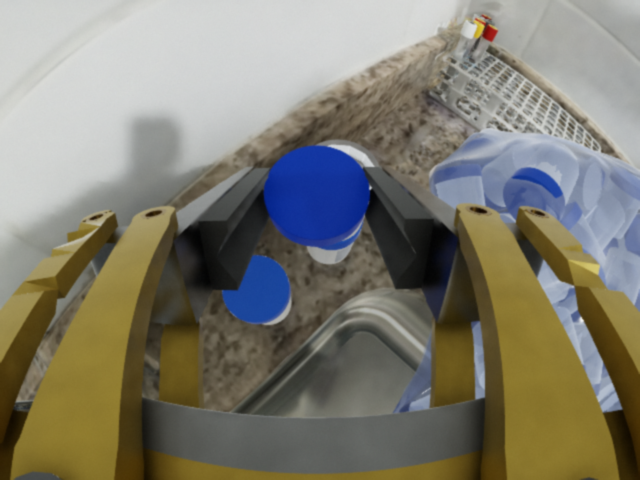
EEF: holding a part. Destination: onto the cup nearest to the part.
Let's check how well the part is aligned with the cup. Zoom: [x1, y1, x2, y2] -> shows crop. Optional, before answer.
[160, 120, 390, 350]
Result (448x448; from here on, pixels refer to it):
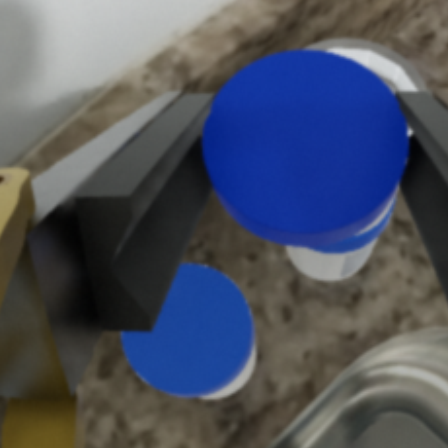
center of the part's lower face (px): (305, 152)
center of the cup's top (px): (350, 101)
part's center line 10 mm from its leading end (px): (305, 133)
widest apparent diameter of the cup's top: 142 px
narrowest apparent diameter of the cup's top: 114 px
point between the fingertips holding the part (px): (305, 130)
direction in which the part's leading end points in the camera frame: [-0.01, 0.29, 0.96]
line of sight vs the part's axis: 25.5°
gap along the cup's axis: 12.8 mm
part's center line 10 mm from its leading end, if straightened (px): (305, 130)
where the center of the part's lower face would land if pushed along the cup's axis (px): (305, 178)

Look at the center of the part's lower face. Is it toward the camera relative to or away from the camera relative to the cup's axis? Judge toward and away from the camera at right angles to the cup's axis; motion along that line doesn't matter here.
toward

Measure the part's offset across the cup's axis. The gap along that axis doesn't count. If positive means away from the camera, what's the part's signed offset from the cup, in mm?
-25.0 mm

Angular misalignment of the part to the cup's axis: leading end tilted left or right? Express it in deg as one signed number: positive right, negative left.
-0.4

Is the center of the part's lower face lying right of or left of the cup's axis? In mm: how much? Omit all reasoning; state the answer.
10.4 mm left

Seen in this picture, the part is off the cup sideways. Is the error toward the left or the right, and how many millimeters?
Toward the left, 10.4 mm

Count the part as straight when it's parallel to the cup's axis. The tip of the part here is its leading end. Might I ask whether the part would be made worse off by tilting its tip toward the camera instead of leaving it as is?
No

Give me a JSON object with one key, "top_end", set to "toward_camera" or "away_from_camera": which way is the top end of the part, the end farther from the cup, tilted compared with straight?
{"top_end": "toward_camera"}
